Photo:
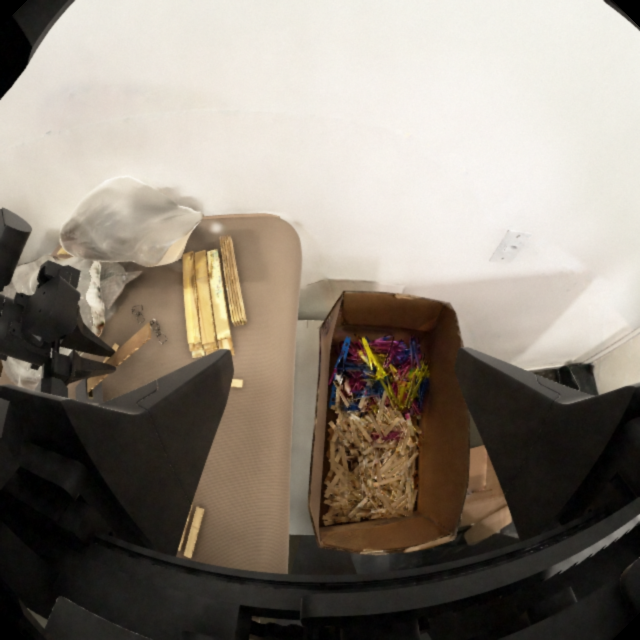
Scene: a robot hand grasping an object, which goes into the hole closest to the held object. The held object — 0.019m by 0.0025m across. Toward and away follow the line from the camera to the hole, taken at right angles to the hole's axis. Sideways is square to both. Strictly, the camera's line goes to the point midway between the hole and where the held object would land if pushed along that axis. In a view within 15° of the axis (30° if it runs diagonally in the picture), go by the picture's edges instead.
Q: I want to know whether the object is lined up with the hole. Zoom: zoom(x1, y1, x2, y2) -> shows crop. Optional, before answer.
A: zoom(30, 320, 130, 420)
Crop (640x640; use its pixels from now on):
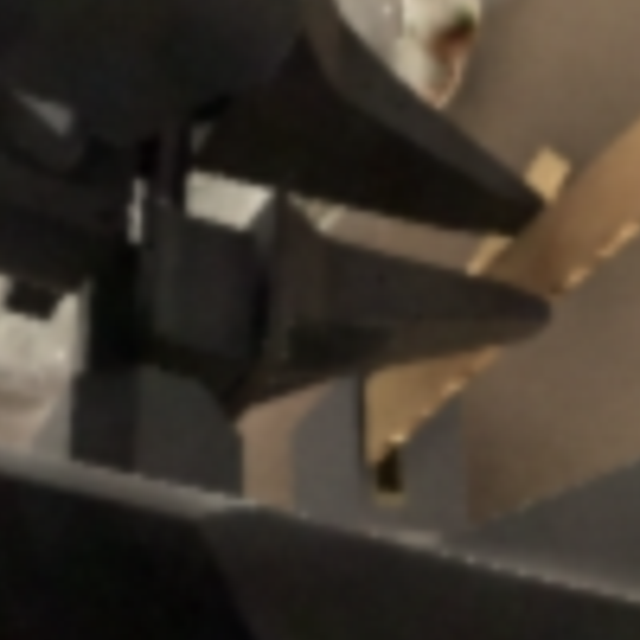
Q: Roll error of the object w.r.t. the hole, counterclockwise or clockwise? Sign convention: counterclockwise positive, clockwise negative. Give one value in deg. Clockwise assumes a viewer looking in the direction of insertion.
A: 0
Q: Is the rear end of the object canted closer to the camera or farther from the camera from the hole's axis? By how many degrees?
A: farther, 1°
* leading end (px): (370, 422)
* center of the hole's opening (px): (386, 443)
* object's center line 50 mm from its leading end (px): (459, 338)
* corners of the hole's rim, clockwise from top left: (372, 392), (397, 397), (401, 494), (376, 489)
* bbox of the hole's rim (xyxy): [372, 392, 401, 494]
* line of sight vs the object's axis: 32°
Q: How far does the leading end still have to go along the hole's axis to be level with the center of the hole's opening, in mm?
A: Unclear from this far: roughly 0 to 32 mm. A closer look would help.
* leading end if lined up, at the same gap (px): (391, 438)
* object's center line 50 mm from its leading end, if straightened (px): (456, 339)
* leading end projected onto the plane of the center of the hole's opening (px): (366, 427)
